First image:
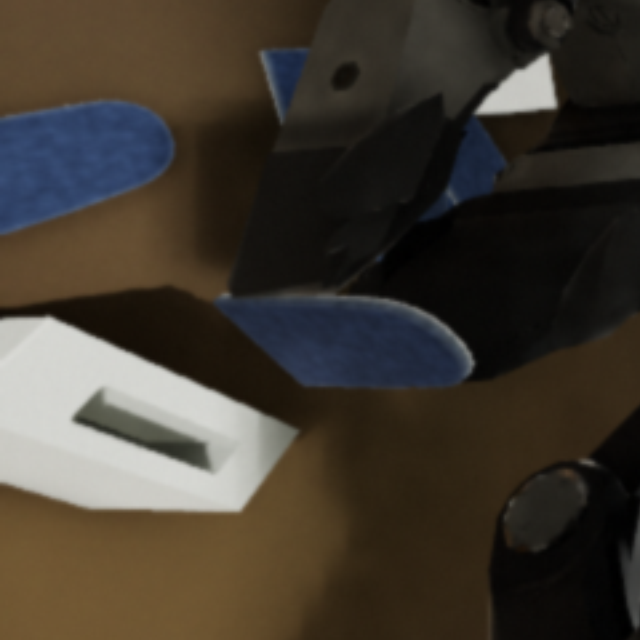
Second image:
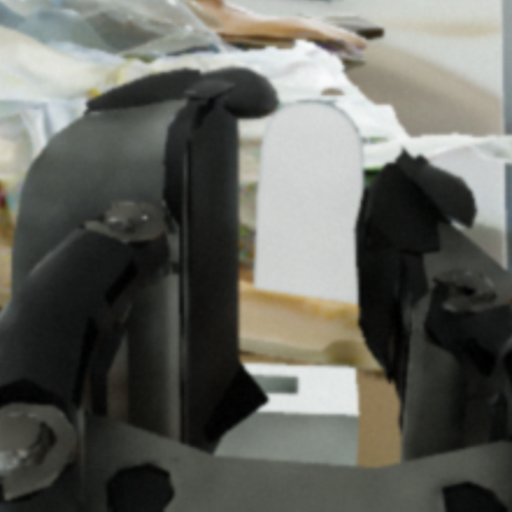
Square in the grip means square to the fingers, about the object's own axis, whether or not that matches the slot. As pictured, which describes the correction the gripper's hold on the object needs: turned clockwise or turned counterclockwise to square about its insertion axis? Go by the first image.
It needs to be turned counterclockwise.
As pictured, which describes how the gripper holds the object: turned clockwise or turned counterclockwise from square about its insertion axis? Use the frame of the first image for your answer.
It's held turned clockwise from square.
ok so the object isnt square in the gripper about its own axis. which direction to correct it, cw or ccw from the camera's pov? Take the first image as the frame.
ccw
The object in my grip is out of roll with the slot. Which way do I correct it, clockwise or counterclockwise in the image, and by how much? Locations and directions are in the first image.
Counterclockwise, by 12°.
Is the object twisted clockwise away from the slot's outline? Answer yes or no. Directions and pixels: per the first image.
Yes
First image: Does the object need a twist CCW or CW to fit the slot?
It needs a 12° twist CCW.
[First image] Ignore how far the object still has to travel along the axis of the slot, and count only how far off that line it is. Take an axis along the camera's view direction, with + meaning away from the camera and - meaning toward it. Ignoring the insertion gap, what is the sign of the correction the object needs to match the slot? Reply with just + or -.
+
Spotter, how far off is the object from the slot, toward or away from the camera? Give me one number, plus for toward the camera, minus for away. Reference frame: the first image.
+7.4 mm
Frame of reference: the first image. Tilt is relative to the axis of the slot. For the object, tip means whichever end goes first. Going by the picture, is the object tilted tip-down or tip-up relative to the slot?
tip-up
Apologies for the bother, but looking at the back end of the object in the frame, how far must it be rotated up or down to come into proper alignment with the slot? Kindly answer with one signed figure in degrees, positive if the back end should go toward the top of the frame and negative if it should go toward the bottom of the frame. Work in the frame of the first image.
+2°
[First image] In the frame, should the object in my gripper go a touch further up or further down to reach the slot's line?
down
